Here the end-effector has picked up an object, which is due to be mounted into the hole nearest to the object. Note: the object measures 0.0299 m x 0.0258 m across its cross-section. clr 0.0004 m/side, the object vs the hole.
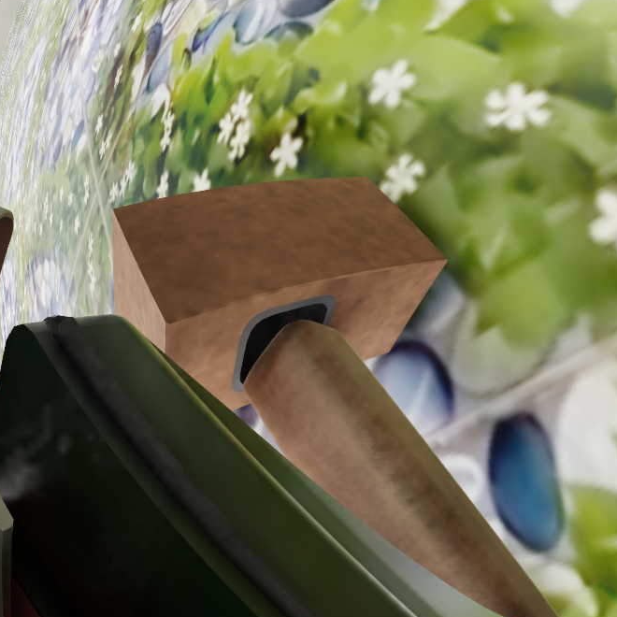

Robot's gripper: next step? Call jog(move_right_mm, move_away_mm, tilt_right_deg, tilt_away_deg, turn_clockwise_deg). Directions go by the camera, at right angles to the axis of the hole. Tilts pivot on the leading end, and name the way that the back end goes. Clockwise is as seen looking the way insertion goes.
jog(0.2, -4.2, 0, 7, -31)
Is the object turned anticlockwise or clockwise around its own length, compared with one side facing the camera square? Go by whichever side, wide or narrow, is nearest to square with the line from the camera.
anticlockwise
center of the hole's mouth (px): [282, 345]
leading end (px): [288, 355]
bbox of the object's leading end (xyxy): [236, 313, 338, 390]
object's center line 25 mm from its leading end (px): [328, 413]
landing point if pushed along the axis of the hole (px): [285, 351]
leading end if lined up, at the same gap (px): [285, 349]
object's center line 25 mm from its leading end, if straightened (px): [331, 417]
